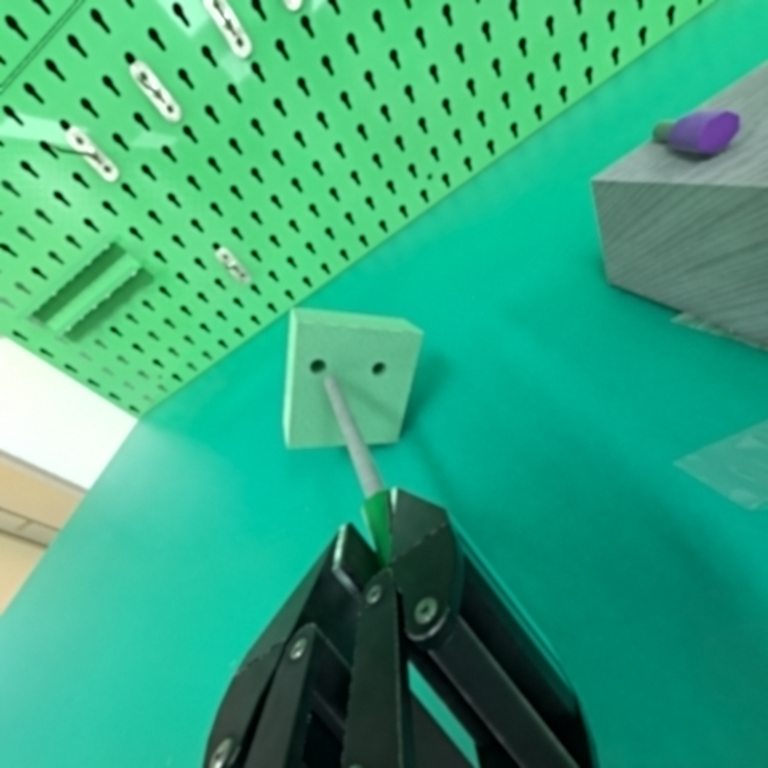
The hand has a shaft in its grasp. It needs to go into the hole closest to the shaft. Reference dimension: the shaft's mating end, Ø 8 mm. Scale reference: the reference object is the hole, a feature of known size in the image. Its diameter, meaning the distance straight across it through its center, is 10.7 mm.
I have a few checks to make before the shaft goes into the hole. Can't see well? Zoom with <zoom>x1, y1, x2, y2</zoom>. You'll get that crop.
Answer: <zoom>260, 330, 360, 430</zoom>
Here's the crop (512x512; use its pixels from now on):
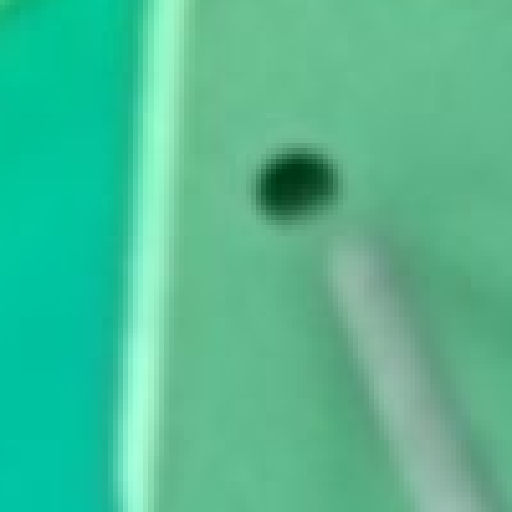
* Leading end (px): [356, 247]
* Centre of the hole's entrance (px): [298, 189]
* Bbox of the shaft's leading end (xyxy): [329, 223, 383, 270]
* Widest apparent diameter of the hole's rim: 89 px
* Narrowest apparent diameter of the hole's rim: 79 px
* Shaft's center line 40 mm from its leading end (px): [439, 450]
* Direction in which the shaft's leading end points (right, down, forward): [-0.34, -0.52, 0.78]
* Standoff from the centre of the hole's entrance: 12 mm
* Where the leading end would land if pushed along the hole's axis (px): [338, 208]

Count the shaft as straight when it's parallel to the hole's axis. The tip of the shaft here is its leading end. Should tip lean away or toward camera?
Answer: away

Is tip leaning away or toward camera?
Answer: toward

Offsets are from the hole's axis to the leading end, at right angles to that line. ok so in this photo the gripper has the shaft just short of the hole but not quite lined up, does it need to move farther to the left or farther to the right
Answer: farther to the left

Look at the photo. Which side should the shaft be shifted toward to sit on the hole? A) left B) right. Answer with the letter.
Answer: A

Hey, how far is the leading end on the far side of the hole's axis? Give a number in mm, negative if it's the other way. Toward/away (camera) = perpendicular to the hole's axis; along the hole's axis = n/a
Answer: 5

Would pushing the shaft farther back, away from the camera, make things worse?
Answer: Yes
